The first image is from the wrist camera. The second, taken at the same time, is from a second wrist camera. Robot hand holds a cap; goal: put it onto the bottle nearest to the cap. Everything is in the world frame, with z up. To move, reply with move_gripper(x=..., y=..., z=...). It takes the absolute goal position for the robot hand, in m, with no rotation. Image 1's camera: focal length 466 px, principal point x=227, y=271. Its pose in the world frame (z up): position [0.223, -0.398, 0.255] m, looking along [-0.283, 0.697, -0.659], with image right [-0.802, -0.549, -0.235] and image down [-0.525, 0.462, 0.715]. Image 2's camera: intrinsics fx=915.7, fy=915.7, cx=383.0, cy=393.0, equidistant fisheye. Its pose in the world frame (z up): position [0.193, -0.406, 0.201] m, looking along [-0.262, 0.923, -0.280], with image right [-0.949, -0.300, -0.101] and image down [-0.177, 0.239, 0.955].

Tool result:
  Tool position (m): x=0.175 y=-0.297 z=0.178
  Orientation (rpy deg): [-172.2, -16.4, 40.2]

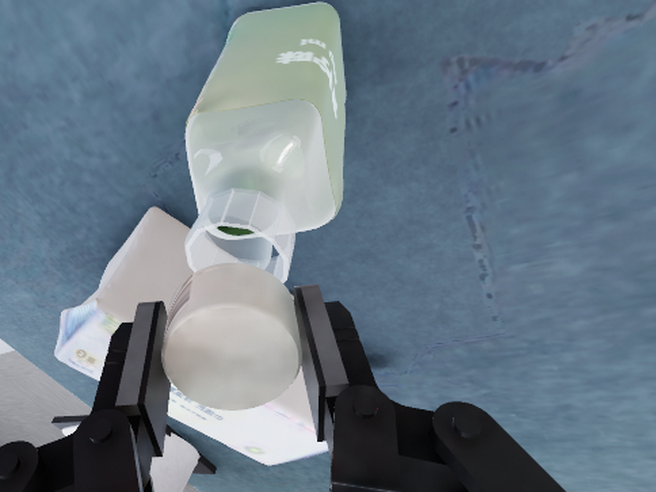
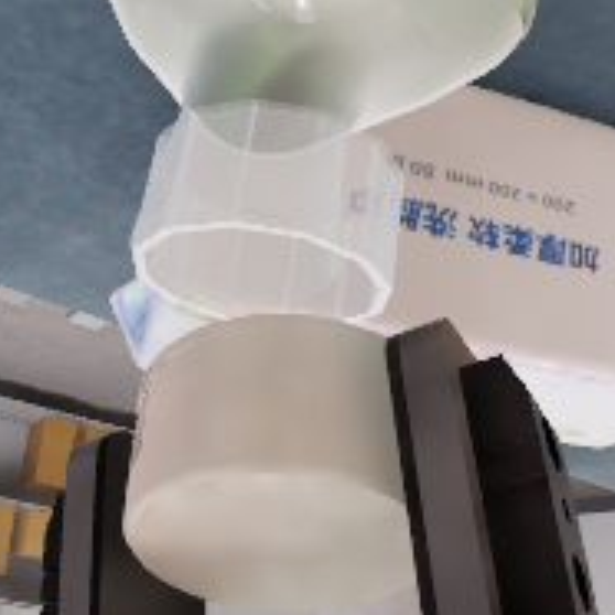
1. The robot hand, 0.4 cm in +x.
move_gripper(x=0.179, y=-0.297, z=0.178)

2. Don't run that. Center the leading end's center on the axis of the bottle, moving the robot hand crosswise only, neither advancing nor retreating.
move_gripper(x=0.182, y=-0.303, z=0.178)
